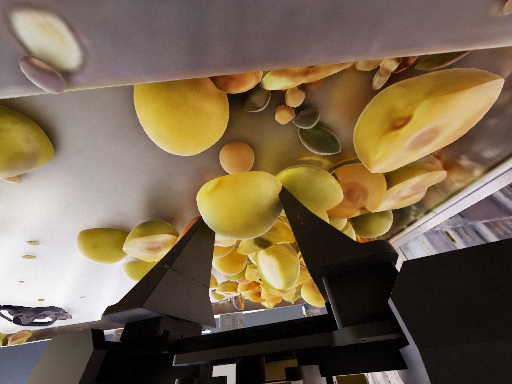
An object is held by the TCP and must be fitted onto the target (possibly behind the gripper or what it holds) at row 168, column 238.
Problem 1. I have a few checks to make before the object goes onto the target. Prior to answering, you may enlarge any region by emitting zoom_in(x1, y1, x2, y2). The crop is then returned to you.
zoom_in(160, 140, 310, 290)
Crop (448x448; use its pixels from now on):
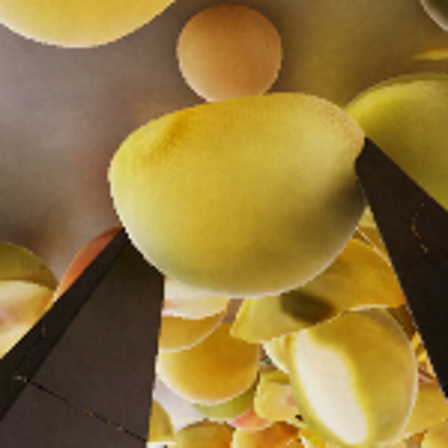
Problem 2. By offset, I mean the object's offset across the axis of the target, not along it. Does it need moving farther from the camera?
No.
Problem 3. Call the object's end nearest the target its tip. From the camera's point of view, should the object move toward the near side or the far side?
Toward the near side.
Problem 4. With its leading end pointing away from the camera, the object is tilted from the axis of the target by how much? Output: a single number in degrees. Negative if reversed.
0
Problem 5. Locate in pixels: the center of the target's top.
(233, 86)
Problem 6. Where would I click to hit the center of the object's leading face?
(242, 172)
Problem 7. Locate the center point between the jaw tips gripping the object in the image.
(251, 185)
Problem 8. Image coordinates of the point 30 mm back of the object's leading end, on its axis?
(254, 282)
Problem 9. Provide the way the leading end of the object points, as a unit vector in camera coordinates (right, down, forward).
[-0.14, -0.79, 0.60]
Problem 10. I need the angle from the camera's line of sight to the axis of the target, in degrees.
45°
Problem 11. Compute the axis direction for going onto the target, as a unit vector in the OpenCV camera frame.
[-0.13, -0.79, 0.60]
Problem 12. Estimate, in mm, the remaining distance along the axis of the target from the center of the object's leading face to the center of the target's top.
27.2 mm
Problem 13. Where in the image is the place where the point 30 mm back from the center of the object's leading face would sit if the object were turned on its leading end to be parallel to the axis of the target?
(252, 282)
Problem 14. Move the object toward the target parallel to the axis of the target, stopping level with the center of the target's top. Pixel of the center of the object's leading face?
(234, 94)
